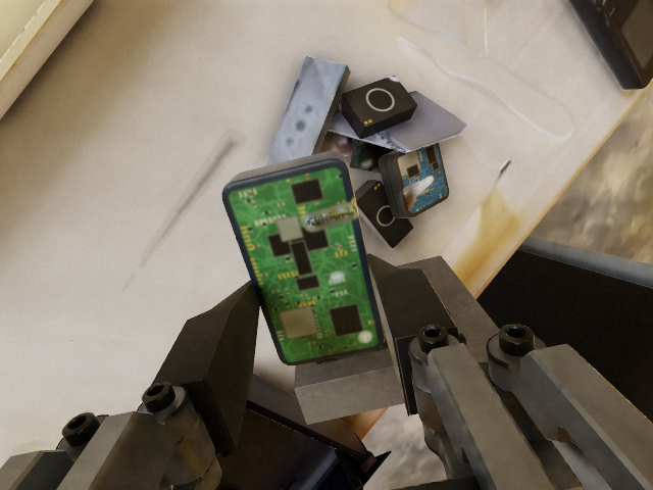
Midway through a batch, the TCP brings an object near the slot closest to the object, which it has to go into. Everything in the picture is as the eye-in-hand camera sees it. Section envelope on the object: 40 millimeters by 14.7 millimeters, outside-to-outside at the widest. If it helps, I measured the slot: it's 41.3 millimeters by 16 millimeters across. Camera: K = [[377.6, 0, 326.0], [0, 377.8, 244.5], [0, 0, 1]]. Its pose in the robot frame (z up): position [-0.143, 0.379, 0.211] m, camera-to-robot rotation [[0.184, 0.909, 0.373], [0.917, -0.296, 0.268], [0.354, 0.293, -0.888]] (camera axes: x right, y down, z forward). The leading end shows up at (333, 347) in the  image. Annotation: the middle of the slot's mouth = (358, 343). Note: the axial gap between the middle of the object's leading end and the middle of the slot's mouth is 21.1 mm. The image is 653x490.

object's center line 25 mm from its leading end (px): (318, 292)
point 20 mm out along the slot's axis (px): (349, 308)
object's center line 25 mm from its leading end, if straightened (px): (317, 292)
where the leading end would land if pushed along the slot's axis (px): (345, 387)

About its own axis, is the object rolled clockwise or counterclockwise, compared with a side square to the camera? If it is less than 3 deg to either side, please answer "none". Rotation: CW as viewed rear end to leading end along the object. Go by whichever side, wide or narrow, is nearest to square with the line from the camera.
clockwise

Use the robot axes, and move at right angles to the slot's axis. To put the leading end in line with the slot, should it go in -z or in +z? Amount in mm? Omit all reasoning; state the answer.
21.5 mm -z

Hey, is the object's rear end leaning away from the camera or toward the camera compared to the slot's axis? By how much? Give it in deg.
0 deg

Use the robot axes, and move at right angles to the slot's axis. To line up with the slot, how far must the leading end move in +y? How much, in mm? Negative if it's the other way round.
16.2

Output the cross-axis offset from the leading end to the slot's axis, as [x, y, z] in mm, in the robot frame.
[-0.9, 16.2, -21.5]

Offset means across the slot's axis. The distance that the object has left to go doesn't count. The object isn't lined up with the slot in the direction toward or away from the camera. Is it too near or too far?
Too near

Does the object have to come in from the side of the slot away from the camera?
No

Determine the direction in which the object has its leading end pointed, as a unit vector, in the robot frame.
[1.00, 0.05, 0.00]

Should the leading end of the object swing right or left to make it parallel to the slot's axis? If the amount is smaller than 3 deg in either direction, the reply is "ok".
ok

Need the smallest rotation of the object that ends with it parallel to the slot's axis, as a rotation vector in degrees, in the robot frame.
[0, 0, 0]
